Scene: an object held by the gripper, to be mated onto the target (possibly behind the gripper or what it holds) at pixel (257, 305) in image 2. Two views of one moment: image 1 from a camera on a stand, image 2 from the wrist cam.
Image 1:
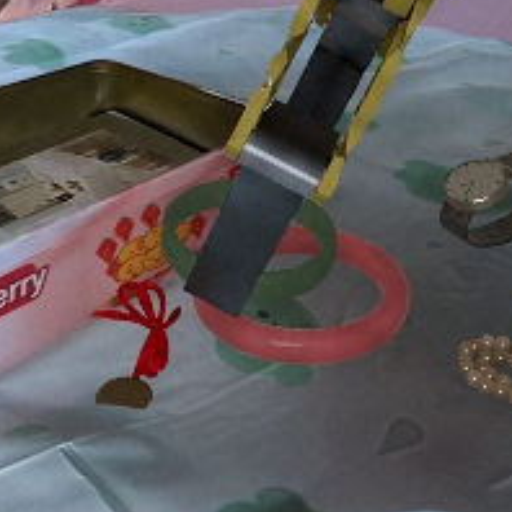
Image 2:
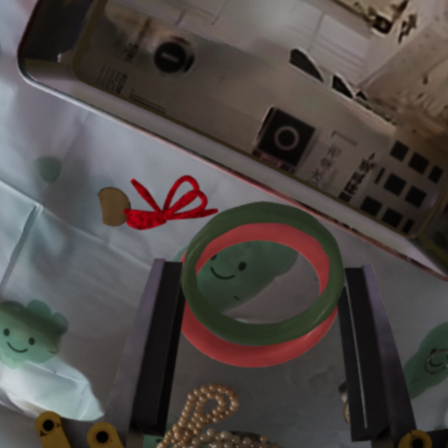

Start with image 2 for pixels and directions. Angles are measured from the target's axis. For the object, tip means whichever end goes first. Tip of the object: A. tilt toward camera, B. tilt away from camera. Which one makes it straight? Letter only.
B

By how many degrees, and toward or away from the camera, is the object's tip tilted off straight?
7 degrees, toward the camera.

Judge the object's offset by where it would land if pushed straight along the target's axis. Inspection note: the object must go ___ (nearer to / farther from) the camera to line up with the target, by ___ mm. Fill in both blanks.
Farther from, 22 mm

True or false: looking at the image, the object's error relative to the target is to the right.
True

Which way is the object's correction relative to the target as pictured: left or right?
Left

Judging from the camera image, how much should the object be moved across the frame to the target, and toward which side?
5 mm toward the left

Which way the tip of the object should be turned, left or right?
It should be turned to the left.
